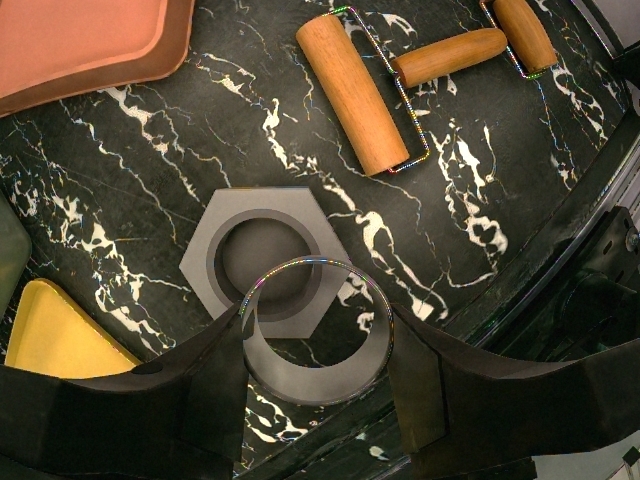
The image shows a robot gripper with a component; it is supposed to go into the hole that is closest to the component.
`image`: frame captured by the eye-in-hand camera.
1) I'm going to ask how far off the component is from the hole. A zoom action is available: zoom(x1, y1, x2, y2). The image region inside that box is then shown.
zoom(160, 170, 450, 460)
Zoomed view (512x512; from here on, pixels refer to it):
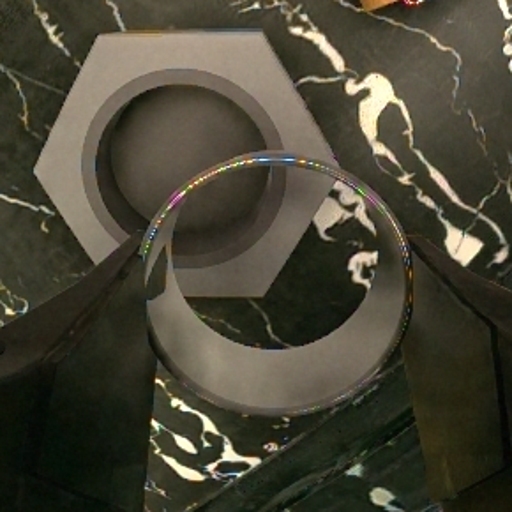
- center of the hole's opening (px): (181, 173)
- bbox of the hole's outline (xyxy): [95, 83, 271, 255]
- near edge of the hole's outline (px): (198, 85)
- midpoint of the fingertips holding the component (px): (272, 226)
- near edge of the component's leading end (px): (297, 152)
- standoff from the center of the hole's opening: 39.4 mm
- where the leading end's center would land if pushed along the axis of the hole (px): (272, 207)

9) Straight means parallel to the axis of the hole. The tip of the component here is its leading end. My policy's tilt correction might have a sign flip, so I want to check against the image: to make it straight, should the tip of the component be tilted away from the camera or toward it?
The tip should be tilted toward the camera.

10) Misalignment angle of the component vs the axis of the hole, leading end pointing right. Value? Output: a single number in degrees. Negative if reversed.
3

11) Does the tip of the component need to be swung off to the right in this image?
No.

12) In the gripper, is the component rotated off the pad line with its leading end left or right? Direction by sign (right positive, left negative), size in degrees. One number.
0

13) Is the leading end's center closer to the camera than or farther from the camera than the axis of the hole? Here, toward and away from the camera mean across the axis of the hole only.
farther

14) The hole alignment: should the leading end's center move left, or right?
left
